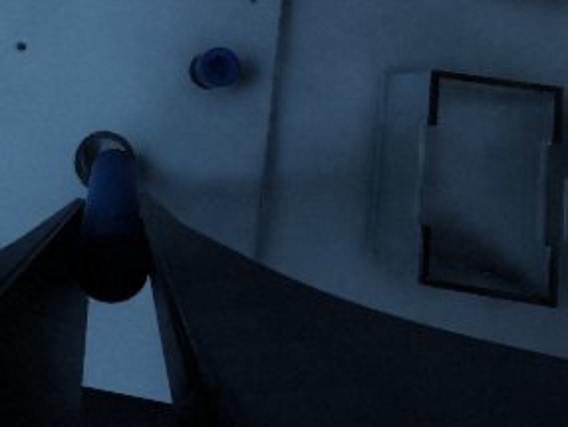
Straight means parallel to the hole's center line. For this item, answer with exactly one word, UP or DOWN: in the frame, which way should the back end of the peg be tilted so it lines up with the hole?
UP

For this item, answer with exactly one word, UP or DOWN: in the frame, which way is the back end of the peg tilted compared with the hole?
DOWN

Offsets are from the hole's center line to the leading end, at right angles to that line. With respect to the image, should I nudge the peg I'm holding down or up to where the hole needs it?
up

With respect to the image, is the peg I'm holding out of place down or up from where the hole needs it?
down

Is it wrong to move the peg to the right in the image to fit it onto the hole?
Yes

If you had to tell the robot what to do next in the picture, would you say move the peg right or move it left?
I'd say move it left.
